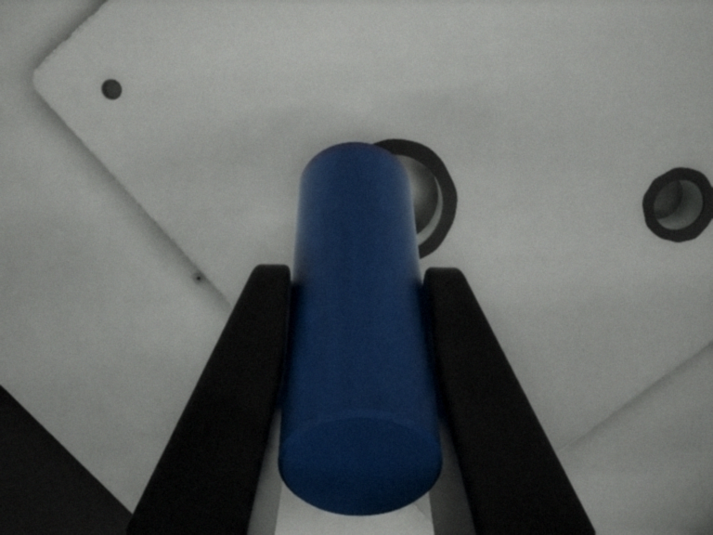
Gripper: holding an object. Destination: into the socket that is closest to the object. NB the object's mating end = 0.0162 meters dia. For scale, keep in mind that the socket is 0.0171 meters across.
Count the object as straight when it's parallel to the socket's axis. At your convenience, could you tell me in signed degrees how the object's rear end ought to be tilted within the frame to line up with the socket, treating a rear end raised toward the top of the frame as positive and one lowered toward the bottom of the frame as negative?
+23.3°
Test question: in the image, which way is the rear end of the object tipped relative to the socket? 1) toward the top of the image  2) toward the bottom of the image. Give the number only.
2
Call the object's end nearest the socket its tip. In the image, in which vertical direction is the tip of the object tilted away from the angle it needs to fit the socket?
Up
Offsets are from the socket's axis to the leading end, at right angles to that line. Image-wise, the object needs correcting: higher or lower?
Lower
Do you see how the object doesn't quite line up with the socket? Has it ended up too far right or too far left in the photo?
It's ended up too far left.
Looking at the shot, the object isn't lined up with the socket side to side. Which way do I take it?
Right
